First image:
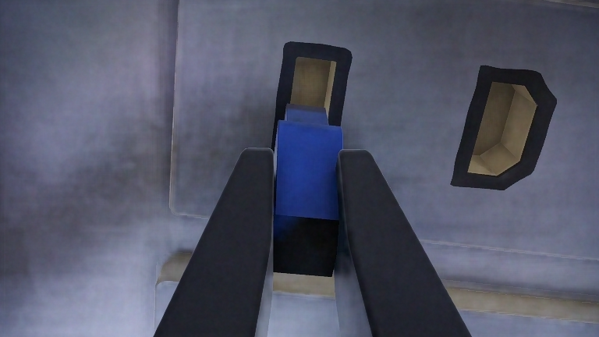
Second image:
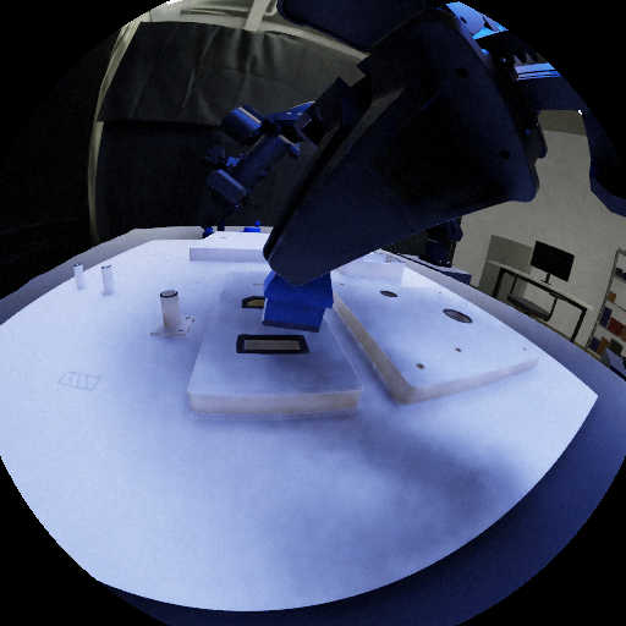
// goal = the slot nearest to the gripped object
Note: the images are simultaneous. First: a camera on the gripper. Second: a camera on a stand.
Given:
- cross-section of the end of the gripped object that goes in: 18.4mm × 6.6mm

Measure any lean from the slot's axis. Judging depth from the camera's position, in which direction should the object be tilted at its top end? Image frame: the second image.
Toward the camera's position
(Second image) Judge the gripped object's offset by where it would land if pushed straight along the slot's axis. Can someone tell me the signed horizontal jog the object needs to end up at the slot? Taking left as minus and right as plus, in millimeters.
-5.6 mm
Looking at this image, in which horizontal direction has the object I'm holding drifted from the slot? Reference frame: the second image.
To the right.
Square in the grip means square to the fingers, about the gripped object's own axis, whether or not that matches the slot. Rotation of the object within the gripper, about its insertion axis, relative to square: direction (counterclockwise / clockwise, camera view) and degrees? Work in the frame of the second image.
clockwise, 6.1°
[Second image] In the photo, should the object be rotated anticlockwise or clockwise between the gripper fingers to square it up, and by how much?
It should be rotated 6.1° anticlockwise between the fingers.
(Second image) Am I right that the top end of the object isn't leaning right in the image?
No
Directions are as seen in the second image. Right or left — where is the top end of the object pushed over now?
It is pushed over to the right.
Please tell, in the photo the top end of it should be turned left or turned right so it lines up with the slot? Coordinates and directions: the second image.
left
